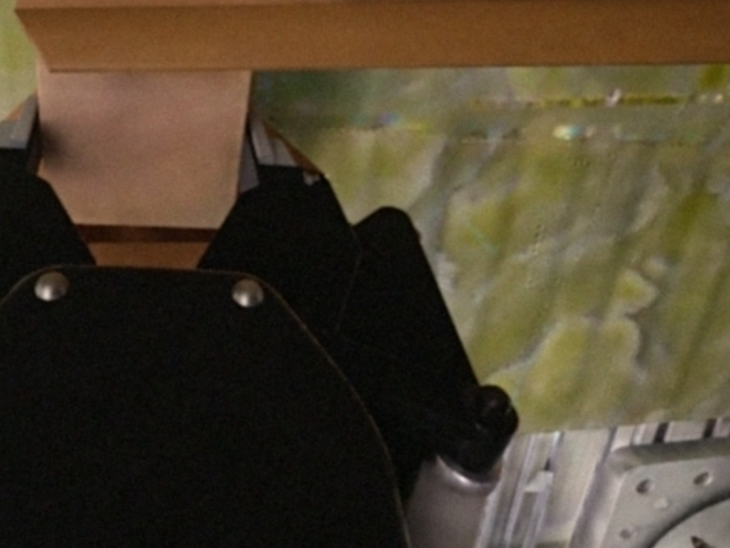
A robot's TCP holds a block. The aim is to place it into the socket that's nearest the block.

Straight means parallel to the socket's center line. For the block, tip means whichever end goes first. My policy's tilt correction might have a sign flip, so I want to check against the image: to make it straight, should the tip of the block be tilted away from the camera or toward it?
The tip should be tilted away from the camera.

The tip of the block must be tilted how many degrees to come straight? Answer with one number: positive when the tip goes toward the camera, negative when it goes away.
-8°

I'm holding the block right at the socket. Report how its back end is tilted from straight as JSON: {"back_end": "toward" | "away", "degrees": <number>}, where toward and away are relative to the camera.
{"back_end": "away", "degrees": 8}

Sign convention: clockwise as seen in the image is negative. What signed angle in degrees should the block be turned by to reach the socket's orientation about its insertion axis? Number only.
3

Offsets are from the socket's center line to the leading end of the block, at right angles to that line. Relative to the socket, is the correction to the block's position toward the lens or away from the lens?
Away from the lens

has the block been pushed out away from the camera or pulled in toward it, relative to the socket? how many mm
pulled in toward the camera, 4.9 mm

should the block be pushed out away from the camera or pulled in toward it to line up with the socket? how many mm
pushed out away from the camera, 4.9 mm
